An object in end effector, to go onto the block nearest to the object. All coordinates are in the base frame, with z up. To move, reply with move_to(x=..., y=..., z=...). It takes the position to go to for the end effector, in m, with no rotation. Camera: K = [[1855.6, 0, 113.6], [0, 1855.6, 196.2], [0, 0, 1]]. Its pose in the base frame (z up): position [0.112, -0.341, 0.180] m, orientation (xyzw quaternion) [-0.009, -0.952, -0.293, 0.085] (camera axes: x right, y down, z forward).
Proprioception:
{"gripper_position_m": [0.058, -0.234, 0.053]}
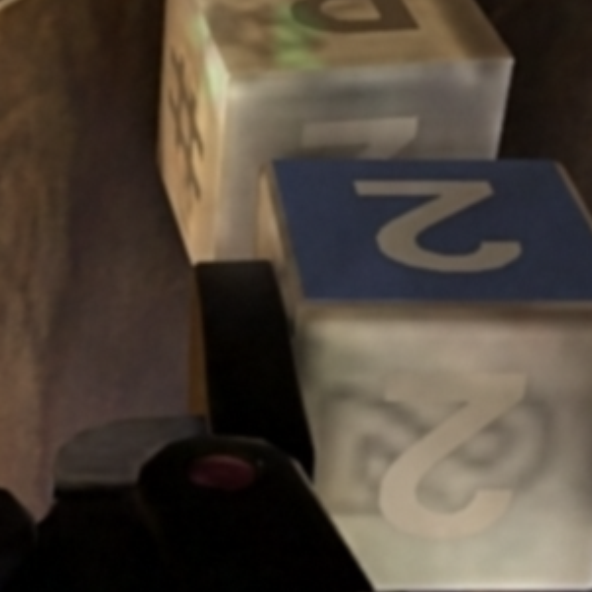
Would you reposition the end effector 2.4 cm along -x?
move_to(x=0.034, y=-0.234, z=0.053)
